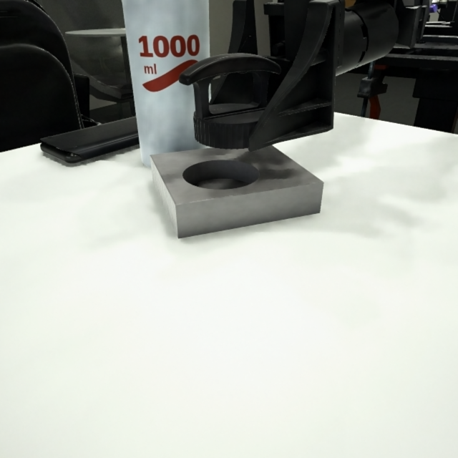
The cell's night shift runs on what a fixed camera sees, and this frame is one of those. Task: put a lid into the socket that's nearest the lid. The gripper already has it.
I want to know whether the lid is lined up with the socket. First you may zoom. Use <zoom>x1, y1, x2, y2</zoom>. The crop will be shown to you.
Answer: <zoom>70, 10, 280, 220</zoom>
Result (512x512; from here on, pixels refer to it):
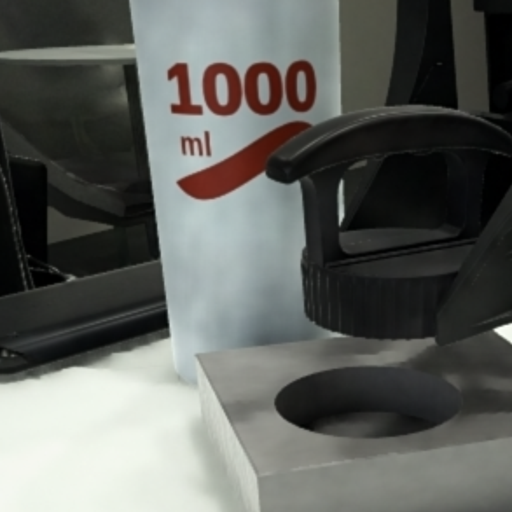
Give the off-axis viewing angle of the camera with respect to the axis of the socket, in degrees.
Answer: 68 degrees
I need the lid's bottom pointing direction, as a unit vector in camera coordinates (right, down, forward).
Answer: [0.00, 0.86, 0.52]
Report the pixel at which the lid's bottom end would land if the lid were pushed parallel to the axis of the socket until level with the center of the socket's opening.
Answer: x=395, y=397
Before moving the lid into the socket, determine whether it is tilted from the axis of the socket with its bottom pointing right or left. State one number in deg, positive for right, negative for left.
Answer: 0
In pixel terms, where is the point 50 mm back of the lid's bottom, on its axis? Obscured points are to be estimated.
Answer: x=396, y=168
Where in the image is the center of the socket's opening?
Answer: x=368, y=399
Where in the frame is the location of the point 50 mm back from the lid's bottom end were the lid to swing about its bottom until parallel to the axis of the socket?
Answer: x=395, y=168
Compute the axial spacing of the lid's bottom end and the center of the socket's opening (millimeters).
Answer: 34.8 mm
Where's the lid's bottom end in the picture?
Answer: x=395, y=310
